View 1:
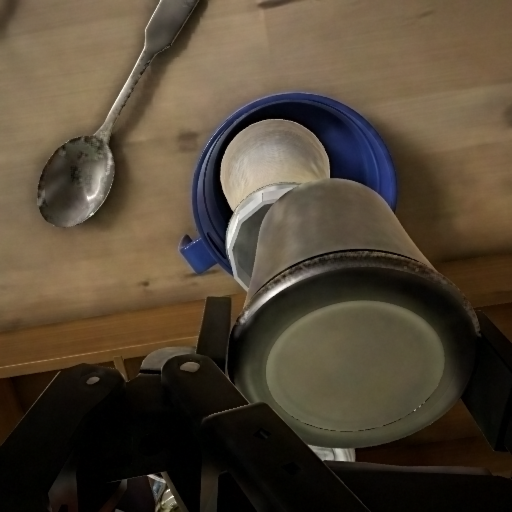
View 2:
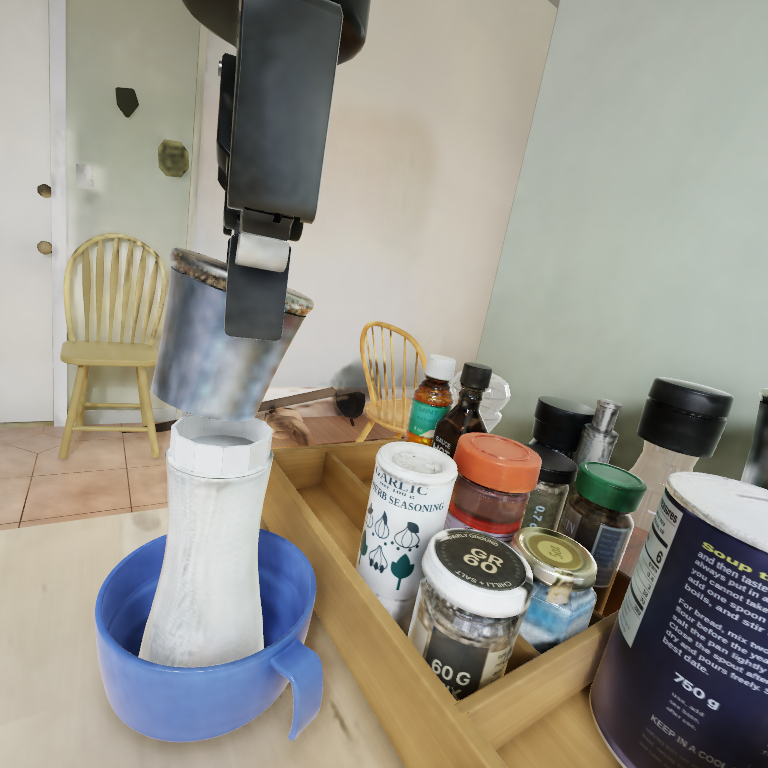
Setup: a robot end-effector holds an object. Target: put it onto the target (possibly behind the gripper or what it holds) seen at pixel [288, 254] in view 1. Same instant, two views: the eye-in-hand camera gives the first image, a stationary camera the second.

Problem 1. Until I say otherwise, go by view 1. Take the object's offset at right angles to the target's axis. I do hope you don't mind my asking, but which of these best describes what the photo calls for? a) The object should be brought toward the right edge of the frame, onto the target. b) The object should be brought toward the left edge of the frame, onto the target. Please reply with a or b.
b
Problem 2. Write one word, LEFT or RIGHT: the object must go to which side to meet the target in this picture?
LEFT
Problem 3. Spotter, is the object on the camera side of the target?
Yes
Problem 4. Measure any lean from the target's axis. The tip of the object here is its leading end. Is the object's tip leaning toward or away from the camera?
It's leaning toward the camera.
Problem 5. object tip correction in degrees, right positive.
-3
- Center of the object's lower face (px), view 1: x=327, y=241
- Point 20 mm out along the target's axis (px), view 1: x=291, y=274
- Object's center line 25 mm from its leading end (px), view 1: x=336, y=283
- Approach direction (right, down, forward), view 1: [0.00, -0.34, 0.94]
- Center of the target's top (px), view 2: x=224, y=428
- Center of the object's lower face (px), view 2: x=206, y=400
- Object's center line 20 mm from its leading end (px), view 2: x=219, y=361
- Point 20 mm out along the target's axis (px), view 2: x=228, y=386
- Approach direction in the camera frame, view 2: [-0.18, 0.95, 0.24]
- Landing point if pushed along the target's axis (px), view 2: x=204, y=417
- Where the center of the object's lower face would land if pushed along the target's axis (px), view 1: x=324, y=233
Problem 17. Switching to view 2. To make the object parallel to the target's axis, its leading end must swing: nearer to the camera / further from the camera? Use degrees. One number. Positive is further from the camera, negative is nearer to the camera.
+1
